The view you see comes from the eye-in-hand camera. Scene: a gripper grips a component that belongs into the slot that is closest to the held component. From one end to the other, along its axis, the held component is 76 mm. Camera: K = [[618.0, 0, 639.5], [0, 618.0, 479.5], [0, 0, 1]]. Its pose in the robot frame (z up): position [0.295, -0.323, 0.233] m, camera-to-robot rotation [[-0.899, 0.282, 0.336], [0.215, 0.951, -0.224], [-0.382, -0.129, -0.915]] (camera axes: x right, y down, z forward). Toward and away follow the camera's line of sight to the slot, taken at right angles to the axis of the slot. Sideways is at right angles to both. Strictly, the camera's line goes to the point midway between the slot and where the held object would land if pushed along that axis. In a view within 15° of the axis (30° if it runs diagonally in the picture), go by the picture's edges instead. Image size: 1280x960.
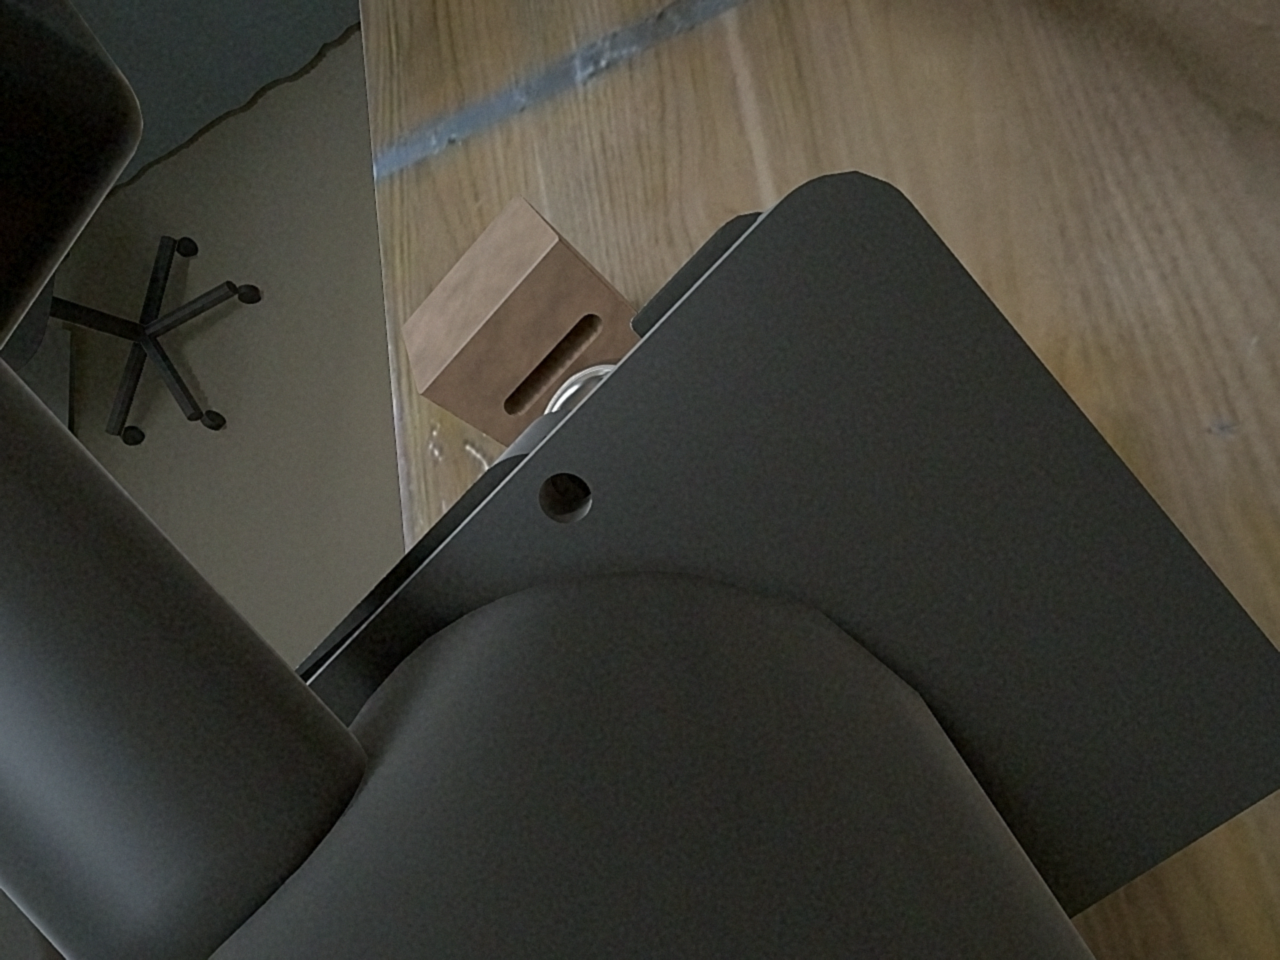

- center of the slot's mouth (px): (552, 366)
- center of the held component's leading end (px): (569, 384)
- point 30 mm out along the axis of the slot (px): (582, 415)
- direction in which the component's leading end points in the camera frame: [-0.44, -0.67, 0.60]
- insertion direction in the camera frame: [-0.38, -0.60, 0.70]
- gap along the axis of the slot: 19.3 mm
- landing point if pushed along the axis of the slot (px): (550, 354)
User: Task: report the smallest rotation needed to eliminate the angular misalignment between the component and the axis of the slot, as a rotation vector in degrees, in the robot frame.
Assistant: [7, 3, 2]
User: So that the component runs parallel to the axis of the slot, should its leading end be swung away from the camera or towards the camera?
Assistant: away
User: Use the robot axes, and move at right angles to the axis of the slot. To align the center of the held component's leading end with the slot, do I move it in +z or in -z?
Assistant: -z
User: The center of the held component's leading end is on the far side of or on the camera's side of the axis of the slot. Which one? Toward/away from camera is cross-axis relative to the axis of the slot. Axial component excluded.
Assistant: camera's side
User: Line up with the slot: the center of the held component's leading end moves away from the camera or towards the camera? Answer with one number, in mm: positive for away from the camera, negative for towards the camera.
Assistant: 4.2
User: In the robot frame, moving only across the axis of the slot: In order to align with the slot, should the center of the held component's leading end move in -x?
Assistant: no
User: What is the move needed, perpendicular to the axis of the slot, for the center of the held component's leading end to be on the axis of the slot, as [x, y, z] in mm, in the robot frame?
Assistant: [1.7, 2.5, -3.2]
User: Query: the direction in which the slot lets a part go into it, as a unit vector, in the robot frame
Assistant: [0.41, -0.81, -0.42]
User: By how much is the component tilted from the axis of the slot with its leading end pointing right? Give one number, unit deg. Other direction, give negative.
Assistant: -0.6
